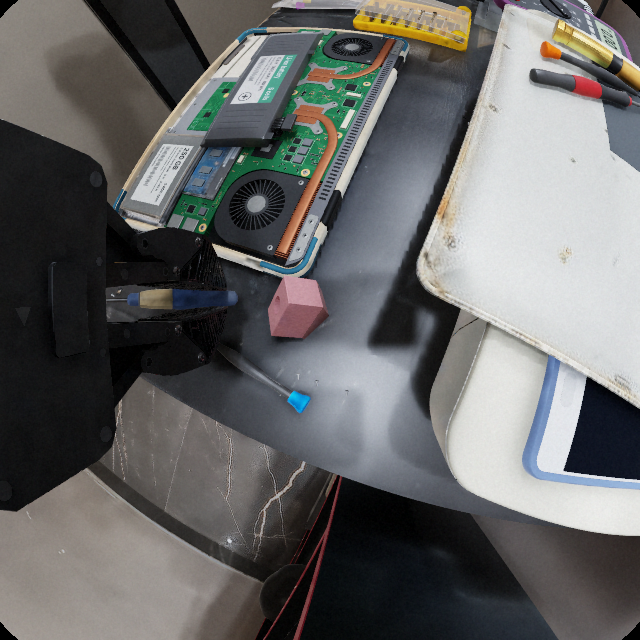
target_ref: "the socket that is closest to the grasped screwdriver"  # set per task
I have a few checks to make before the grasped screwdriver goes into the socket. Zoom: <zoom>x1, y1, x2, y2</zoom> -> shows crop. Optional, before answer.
<zoom>170, 220, 300, 350</zoom>
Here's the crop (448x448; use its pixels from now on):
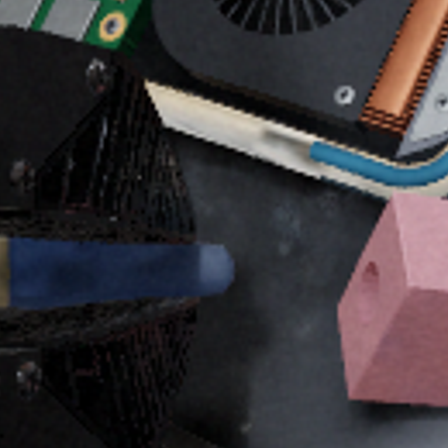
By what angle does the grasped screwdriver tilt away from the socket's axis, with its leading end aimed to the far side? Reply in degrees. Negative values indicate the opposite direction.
3
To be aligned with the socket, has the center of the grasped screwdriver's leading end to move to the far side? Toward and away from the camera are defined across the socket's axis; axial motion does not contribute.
No
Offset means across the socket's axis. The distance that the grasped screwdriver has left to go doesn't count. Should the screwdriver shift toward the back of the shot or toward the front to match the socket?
Toward the front
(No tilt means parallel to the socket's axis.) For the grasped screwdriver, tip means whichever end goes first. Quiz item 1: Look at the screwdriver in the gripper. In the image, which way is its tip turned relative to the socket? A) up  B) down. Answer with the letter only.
A
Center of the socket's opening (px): [368, 294]
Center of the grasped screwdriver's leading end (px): [232, 269]
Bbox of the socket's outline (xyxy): [357, 262, 379, 327]
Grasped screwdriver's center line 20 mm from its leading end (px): [132, 270]
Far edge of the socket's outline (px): [358, 293]
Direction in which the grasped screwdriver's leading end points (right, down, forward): [0.87, -0.03, 0.49]
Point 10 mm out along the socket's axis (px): [319, 289]
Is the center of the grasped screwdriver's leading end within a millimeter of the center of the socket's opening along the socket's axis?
No
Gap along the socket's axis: 26 mm
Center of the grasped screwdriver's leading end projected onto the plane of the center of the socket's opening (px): [356, 283]
